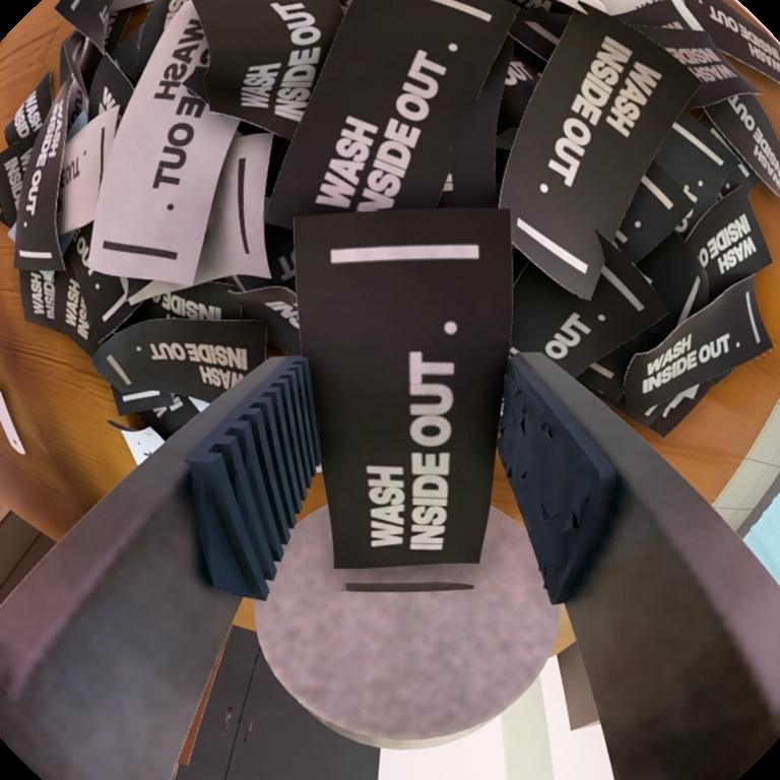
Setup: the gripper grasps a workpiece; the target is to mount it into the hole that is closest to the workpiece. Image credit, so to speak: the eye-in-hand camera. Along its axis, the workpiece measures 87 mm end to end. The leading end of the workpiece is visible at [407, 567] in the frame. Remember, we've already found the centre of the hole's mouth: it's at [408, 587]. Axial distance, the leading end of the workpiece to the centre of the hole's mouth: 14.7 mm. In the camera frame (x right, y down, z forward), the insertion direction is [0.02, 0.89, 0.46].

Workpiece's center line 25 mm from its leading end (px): [406, 498]
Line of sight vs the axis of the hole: 31 deg
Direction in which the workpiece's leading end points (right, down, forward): [0.03, 0.93, 0.36]
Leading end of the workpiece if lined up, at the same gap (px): [408, 561]
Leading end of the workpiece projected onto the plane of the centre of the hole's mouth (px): [406, 593]

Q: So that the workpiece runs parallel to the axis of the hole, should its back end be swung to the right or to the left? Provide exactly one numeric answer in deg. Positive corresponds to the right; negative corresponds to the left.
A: 1

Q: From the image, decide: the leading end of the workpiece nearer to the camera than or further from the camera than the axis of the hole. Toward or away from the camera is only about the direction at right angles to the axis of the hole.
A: Nearer

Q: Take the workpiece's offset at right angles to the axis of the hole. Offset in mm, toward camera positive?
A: 2.3 mm

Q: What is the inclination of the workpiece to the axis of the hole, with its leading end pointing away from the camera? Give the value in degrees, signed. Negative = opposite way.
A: -7

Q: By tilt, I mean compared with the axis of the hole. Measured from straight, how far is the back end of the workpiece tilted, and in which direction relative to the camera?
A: 7°, away from the camera
